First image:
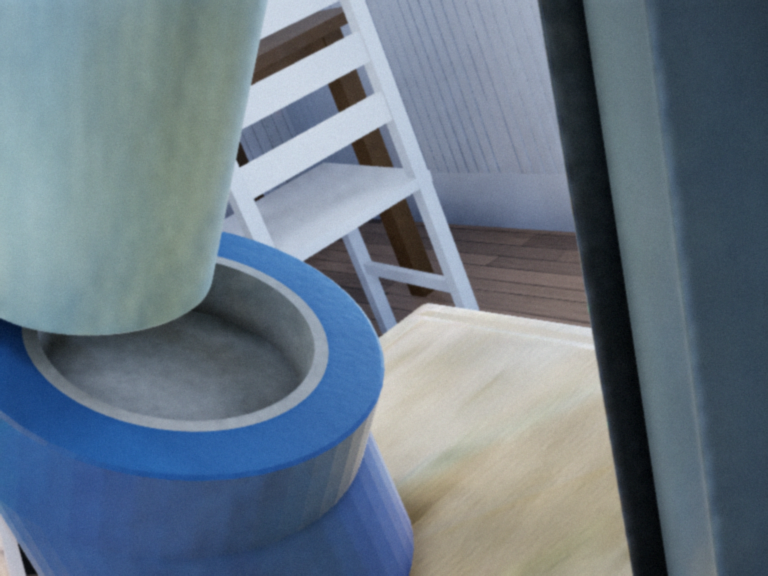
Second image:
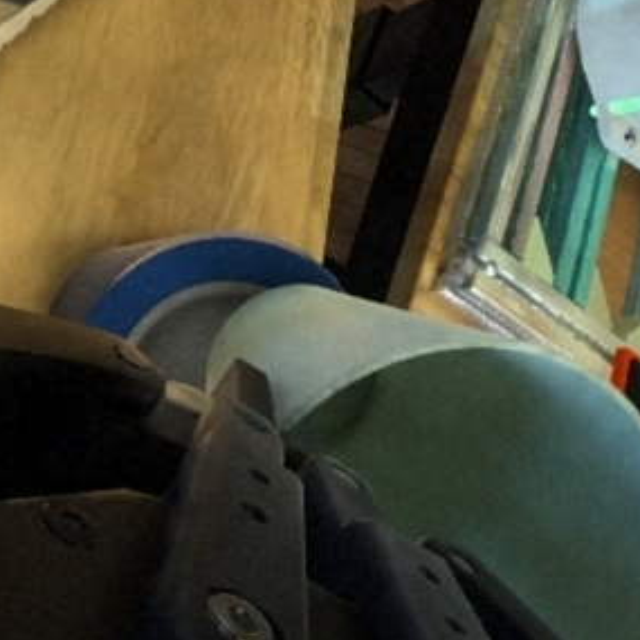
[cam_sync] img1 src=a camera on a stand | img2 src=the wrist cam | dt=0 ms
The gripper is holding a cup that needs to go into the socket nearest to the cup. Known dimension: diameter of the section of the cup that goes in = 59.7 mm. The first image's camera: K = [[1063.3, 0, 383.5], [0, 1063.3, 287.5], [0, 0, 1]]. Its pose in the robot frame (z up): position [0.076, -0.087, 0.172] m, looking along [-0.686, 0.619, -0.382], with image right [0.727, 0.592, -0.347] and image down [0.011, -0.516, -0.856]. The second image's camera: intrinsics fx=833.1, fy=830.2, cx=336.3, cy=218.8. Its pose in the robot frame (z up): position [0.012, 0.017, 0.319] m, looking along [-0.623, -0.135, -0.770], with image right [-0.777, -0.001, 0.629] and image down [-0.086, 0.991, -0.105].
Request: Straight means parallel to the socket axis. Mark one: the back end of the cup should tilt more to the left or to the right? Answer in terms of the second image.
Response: left
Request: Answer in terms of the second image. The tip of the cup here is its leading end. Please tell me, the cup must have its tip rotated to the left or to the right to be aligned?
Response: To the right.
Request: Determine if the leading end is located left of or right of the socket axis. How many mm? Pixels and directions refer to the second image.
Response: Right, 22 mm
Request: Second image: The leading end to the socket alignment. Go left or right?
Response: Left
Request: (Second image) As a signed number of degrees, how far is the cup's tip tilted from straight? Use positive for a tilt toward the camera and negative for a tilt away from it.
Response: +3°
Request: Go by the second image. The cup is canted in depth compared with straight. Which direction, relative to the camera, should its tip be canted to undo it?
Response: Away from the camera
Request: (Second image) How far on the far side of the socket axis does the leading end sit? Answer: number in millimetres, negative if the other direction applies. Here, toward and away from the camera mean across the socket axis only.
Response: -6
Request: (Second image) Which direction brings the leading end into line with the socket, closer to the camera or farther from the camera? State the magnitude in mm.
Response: Farther, 6 mm
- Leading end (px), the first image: x=92, y=279
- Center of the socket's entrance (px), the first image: x=180, y=329
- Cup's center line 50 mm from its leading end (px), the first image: x=91, y=72
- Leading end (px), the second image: x=294, y=369
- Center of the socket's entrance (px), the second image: x=226, y=390
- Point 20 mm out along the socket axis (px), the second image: x=226, y=410
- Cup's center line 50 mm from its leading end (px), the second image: x=335, y=426
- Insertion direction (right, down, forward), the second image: [-0.12, -0.09, 0.99]
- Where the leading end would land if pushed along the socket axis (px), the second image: x=293, y=364
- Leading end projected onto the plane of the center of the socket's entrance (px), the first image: x=90, y=301
